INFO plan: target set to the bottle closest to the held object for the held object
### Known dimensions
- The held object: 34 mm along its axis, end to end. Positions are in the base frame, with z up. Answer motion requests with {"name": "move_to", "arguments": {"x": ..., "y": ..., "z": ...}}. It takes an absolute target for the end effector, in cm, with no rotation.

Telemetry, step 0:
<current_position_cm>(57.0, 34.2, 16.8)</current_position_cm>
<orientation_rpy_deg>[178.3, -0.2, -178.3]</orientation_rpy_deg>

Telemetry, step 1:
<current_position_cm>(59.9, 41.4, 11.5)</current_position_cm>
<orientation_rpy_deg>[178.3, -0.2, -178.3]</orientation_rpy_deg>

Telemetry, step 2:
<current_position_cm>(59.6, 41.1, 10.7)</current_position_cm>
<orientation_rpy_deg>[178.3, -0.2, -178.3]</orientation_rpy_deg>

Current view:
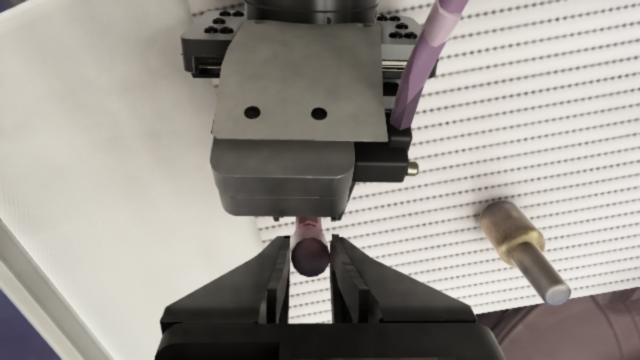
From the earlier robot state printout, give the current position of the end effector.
(59.6, 41.1, 10.7)
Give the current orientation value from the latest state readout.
[178.3, -0.2, -178.3]
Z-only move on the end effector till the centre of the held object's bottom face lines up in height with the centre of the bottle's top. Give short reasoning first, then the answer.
Now at (59.6, 41.1, 10.7)
Move by (0.0, 0.0, -1.4)
x: 59.6 + 0.0 = 59.6
y: 41.1 + 0.0 = 41.1
z: 10.7 - 1.4 = 9.3
Final answer: {"name": "move_to", "arguments": {"x": 59.6, "y": 41.1, "z": 9.3}}
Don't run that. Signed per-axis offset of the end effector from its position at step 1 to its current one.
(-0.3, -0.3, -0.8)
